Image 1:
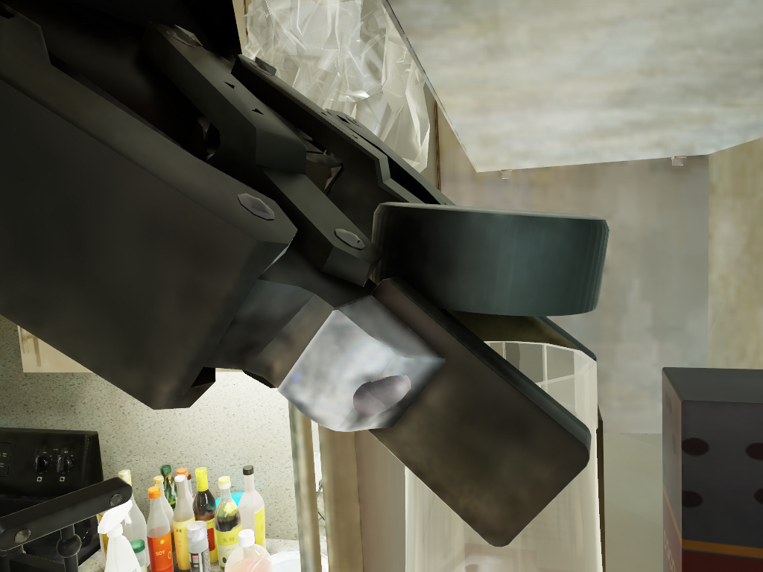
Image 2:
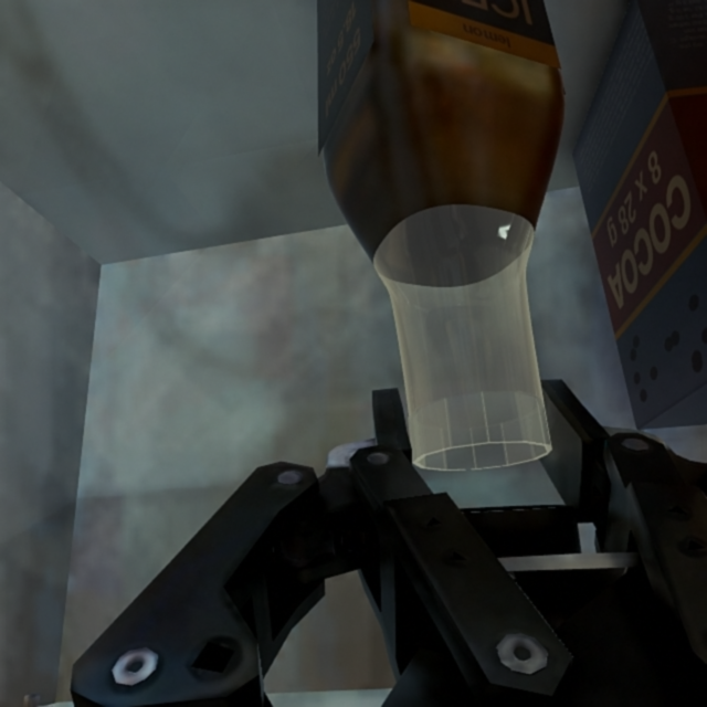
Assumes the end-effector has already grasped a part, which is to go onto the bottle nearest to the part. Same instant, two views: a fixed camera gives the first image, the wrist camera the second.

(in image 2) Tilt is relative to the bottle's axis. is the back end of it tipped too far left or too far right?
left
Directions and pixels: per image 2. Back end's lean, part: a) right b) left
b
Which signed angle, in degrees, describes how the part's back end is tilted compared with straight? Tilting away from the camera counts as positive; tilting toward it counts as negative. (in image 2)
+7.5°
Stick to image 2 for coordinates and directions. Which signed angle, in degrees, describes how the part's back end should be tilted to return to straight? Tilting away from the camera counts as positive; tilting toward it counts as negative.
-7.5°
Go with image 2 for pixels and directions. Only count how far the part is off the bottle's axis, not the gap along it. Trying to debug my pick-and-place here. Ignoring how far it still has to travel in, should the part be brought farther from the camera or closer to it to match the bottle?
Farther
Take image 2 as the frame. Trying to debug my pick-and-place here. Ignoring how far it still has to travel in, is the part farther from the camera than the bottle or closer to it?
Closer
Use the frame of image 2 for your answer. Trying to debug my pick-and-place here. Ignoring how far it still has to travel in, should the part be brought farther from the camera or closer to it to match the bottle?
Farther
